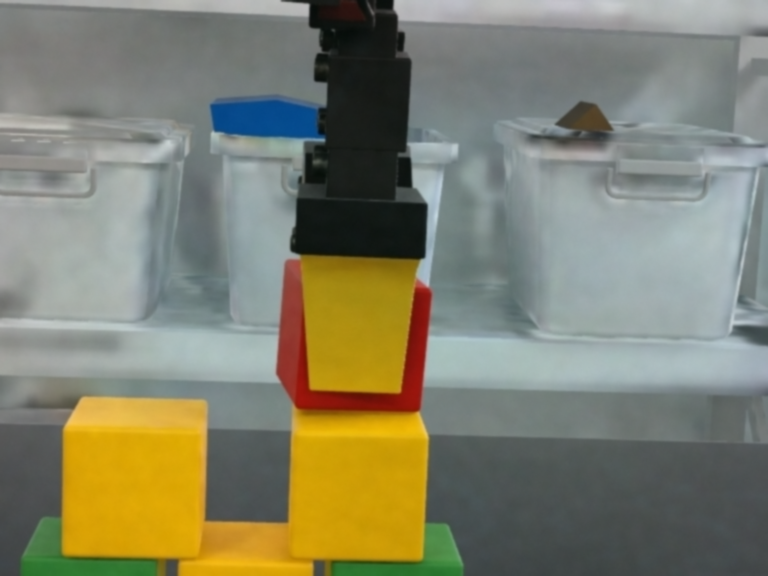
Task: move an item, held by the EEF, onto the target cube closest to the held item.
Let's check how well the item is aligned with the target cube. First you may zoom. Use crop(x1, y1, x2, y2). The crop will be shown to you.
crop(220, 306, 490, 576)
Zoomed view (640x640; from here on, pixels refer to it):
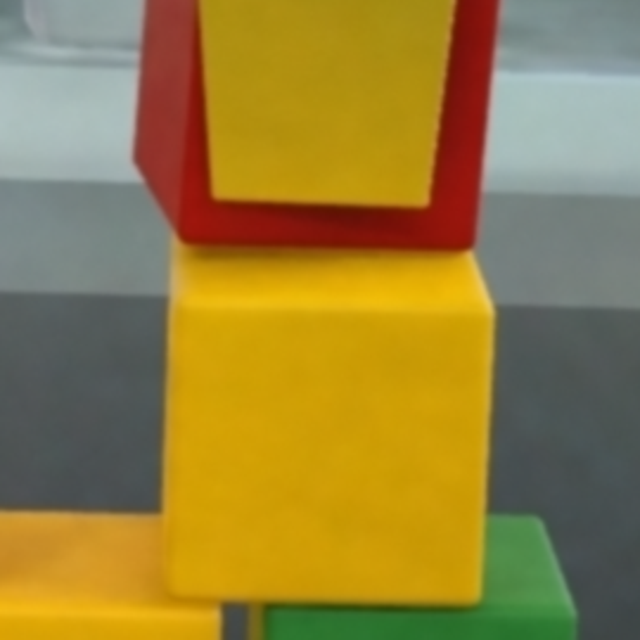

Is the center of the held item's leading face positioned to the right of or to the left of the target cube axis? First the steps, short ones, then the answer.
Leading end at (298, 209), target cube at (327, 262)
Gap along the axis ≈ 1.7 mm
Pushed straight on, it lands at (298, 225)
Its miss has a component of 31.2 px to the left
Scale that way ≈ 10.06 px/mm
Offset = 31.2 / 10.06 = 3.1 mm
=> Left

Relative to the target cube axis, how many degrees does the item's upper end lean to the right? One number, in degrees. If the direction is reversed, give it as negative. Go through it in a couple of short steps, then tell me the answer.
Leading end at (298, 209)
10 mm back along its center line: (307, 113)
If it were straight, that would be at (302, 112)
The difference has a component of 4.7 px to the right
At about 9.9 px/mm, that's 4.7 / 9.9 = 0.5 mm
Its upper end leans asin(0.5 / 10) = 3° that way, so its leading end points to the left
=> 3

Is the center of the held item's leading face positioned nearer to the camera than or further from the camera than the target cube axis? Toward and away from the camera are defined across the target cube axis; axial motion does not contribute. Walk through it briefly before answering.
Leading end at (298, 209), target cube at (327, 262)
Gap along the axis ≈ 1.7 mm
Pushed straight on, it lands at (298, 225)
Its miss has a component of 36.2 px further from the camera
Scale that way ≈ 2.33 px/mm
Offset = 36.2 / 2.33 = 15.5 mm
=> Further

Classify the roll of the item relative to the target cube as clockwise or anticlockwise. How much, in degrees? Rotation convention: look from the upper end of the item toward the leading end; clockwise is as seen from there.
Anticlockwise, 9°

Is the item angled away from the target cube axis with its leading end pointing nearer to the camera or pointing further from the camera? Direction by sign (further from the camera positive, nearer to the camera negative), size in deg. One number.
3

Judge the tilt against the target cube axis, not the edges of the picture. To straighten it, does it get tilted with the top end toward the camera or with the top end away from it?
Top away

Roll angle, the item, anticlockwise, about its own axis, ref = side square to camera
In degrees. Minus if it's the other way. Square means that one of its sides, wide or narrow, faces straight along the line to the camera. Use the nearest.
13

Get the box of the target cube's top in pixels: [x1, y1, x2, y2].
[170, 223, 497, 305]

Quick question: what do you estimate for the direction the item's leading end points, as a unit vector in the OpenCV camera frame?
[-0.09, 0.98, 0.20]
